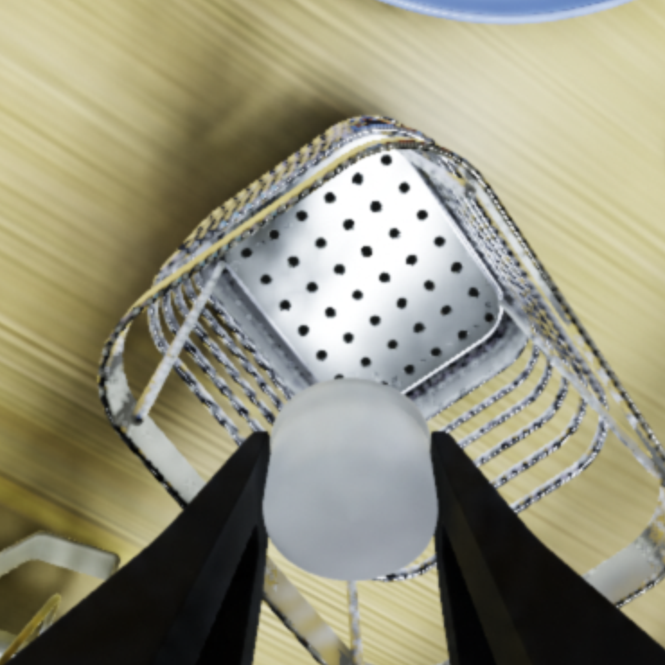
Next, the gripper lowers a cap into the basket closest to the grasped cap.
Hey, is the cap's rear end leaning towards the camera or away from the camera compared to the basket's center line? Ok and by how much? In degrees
away, 8 deg
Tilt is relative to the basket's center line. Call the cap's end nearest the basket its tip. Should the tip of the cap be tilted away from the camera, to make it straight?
Yes
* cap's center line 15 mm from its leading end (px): (350, 507)
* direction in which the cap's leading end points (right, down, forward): [0.02, -0.33, 0.94]
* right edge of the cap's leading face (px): (430, 432)
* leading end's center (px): (350, 442)
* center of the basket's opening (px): (388, 372)
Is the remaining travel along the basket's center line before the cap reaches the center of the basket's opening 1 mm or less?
no
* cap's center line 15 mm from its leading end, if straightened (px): (356, 496)
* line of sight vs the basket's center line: 29 deg
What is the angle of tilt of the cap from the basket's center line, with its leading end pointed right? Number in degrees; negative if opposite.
5
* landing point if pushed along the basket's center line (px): (345, 390)
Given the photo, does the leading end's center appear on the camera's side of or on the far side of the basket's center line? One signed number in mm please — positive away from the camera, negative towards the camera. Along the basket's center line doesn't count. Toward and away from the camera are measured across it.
2.4
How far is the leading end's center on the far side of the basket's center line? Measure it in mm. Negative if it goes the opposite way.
2.4
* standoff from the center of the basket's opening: 19.6 mm
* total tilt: 10 deg
